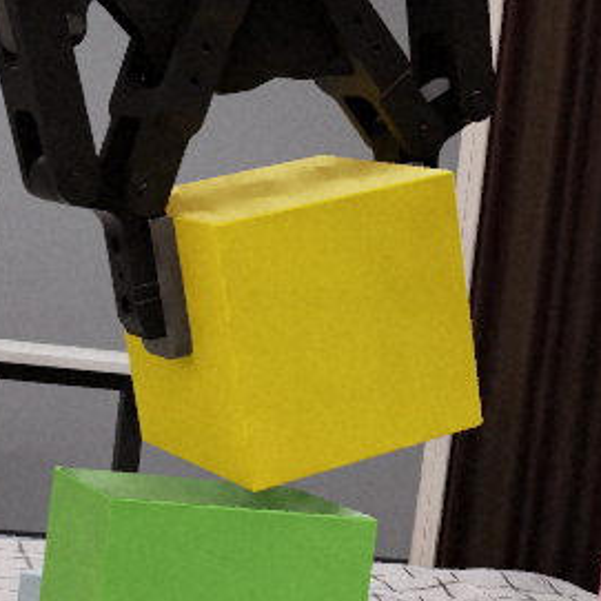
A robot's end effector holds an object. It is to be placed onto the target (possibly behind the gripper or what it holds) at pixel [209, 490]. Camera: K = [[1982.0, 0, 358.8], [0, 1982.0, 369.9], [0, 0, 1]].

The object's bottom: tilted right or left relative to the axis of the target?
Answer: Right
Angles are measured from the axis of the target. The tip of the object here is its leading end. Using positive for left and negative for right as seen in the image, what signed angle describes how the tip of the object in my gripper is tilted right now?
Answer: -14°
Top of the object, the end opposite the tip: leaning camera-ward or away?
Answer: Camera-ward
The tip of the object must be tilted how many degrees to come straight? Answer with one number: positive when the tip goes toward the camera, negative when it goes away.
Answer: +13°
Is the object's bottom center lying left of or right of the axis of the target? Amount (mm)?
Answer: Right, 25 mm
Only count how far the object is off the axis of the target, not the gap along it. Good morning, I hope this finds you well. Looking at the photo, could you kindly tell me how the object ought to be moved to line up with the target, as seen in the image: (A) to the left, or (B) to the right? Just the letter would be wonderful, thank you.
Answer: A
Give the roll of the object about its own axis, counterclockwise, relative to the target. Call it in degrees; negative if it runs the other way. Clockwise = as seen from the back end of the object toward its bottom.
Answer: 10
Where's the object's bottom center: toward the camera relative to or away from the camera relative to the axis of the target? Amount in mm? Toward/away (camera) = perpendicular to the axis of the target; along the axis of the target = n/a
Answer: Unclear from this view: probably between 11 mm away and 35 mm away. A closer look or another angle would help.
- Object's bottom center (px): (308, 433)
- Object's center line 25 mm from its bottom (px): (295, 347)
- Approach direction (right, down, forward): [-0.11, 0.99, 0.03]
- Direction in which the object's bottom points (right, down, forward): [0.13, 0.96, 0.25]
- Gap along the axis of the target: 17 mm
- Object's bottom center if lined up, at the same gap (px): (217, 427)
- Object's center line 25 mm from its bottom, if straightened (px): (318, 344)
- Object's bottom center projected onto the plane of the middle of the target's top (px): (301, 495)
